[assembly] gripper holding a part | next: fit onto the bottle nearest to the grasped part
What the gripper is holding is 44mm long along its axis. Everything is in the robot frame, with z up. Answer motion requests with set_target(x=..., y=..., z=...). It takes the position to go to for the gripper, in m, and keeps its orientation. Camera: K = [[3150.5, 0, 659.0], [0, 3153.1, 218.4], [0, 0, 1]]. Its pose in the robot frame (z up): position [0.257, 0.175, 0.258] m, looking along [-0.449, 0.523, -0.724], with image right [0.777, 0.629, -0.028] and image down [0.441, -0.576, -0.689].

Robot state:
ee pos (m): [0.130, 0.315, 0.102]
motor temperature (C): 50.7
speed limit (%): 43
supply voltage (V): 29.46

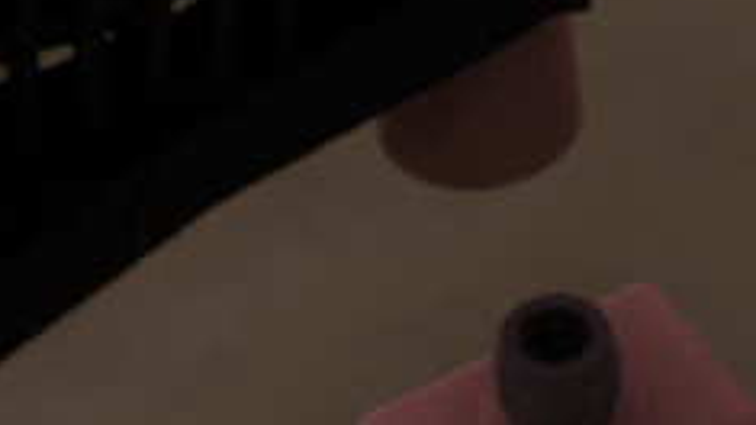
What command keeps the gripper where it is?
set_target(x=0.130, y=0.315, z=0.102)
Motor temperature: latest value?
50.7 C
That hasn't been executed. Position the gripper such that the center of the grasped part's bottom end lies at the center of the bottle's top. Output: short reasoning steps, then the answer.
Now at [0.130, 0.315, 0.102]
Move by [0.004, 0.002, -0.027]
x: 0.130 + 0.004 = 0.134
y: 0.315 + 0.002 = 0.317
z: 0.102 - 0.027 = 0.075
So: set_target(x=0.134, y=0.317, z=0.075)
